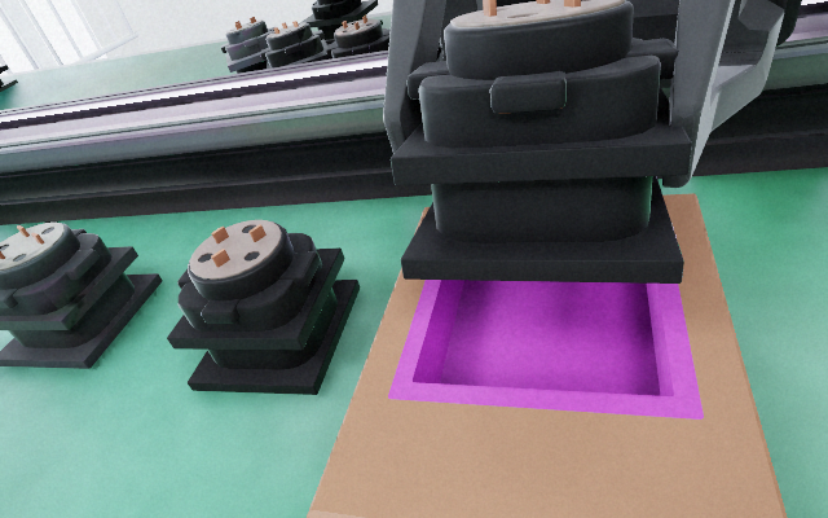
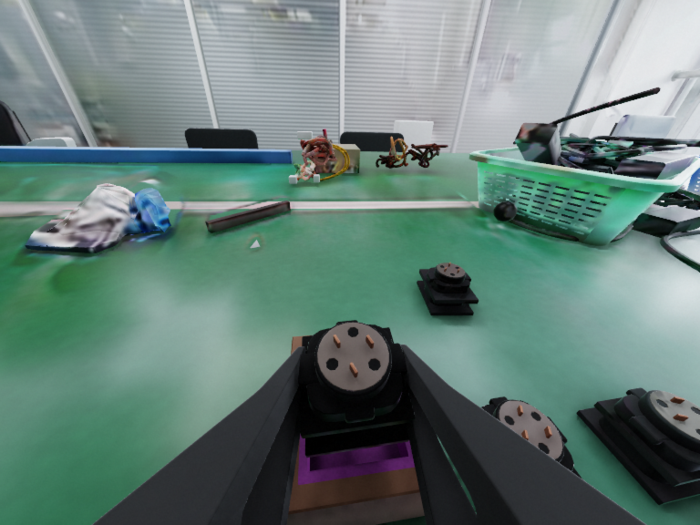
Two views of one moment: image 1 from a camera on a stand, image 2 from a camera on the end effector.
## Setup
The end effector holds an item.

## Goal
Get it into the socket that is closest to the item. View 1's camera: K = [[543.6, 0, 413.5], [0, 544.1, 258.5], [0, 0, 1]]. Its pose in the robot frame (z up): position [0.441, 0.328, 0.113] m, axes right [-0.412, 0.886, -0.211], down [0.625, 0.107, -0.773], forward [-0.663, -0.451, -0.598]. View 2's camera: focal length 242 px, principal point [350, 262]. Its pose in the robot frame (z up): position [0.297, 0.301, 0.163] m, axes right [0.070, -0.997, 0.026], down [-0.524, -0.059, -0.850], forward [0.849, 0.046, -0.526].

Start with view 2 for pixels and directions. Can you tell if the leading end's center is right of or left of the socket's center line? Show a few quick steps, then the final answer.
Leading end at [351, 390], socket at [352, 407]
Gap along the axis ≈ 17.4 mm
Pushed straight in, it lands at [350, 410]
Its miss has a component of 1.6 px left
Scale that way ≈ 1.99 px/mm
Offset = 1.6 / 1.99 = 0.8 mm
=> Left
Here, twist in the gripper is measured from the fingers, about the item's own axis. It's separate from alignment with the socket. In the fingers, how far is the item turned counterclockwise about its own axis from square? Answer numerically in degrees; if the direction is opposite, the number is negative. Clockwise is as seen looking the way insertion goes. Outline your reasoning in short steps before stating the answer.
Across its leading end, its midline runs from [306, 396] to [394, 385]
Square in the fingers, that would run from [306, 391] to [395, 390]
So it's rolled about 6° counterclockwise
=> 6
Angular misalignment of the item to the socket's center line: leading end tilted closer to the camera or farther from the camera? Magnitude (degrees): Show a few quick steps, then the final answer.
If it were straight, the item would be seen about 30° from end-on
It's seen about 20° from end-on
Its upper end leans 30 - 20 = 10° closer to the camera, so its leading end points farther from the camera
=> Farther, 10 deg
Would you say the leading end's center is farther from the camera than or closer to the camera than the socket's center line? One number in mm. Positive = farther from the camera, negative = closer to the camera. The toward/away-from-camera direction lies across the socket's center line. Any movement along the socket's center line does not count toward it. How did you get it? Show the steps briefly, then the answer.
View 2: leading end at [351, 390], socket at [352, 407]
View 1: leading end at [541, 219], socket at [541, 295]
Let g be the gap along the axis, d the offset away from view 2's camera, and s the offset to the right in view 2
s ≈ -0.8 mm
In view 2 it looks 6.4 mm out along the axis: 0.46 g + 0.89 d + 0.01 s = 6.4
In view 1 it looks 13.8 mm out along the axis: 0.73 g - 0.65 d + 0.21 s = 13.8
Solving: g = 17.5 mm, d = -1.8 mm
=> -1.8
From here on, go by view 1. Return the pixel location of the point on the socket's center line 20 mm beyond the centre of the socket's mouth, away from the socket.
[533, 213]
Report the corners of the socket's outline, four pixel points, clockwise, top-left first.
[455, 230], [648, 223], [674, 396], [411, 382]
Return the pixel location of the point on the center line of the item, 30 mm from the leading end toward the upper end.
[535, 48]
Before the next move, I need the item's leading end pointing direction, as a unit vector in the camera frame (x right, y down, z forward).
[0.14, 0.87, 0.47]
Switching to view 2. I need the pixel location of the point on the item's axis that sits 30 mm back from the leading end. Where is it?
[352, 360]
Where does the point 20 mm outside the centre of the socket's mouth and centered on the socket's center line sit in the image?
[353, 384]
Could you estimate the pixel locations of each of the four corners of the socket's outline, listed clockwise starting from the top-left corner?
[308, 370], [382, 362], [409, 456], [307, 471]
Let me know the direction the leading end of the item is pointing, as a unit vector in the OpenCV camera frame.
[-0.02, 0.74, 0.67]
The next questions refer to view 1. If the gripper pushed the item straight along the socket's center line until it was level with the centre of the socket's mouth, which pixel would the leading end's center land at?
[547, 289]
